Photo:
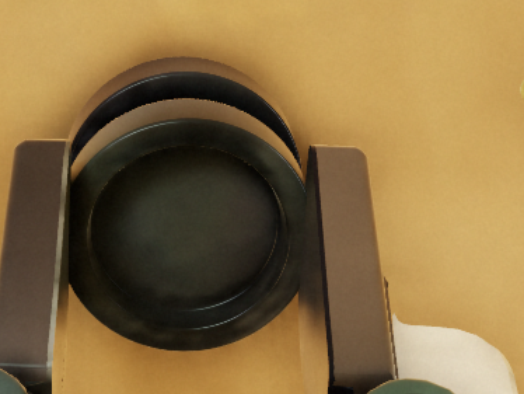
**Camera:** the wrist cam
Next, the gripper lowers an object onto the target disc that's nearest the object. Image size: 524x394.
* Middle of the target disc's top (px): (183, 187)
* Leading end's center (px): (184, 213)
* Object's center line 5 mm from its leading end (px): (186, 230)
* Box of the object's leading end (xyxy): [60, 97, 308, 323]
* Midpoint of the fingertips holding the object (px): (187, 203)
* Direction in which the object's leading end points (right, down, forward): [-0.01, -0.30, 0.95]
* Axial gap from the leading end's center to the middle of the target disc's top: 6.4 mm
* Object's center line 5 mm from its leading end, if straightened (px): (186, 229)
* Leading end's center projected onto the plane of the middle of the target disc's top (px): (181, 193)
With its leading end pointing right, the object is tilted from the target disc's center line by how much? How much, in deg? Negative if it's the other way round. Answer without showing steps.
1.1
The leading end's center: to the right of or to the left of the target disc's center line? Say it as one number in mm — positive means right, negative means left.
-0.4
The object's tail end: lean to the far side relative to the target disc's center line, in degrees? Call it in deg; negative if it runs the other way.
1.9
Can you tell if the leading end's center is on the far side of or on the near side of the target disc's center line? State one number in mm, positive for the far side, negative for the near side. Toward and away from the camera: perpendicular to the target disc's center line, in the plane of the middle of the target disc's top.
0.8
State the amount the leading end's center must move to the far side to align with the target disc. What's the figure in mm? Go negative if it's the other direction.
-0.8
